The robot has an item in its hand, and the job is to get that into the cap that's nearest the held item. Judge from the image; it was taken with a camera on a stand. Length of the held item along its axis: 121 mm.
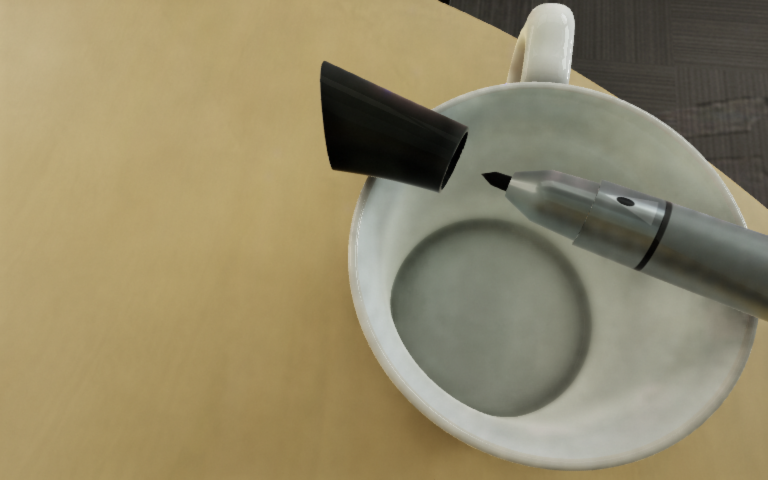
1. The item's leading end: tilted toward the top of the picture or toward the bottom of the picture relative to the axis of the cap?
Down
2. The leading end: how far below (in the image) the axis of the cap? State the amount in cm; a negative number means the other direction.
0.02
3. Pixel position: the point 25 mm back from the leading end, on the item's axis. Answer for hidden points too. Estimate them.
(591, 214)
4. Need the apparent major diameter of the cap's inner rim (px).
63 px
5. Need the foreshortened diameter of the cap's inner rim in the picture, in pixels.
7 px
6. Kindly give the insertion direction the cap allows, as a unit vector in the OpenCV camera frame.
[-0.88, -0.44, 0.17]
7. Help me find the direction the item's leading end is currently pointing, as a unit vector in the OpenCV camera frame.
[-0.88, -0.38, 0.29]
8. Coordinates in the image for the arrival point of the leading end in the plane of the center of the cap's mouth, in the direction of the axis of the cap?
(454, 162)
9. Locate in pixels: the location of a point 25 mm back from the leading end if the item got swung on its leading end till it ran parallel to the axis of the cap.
(586, 220)
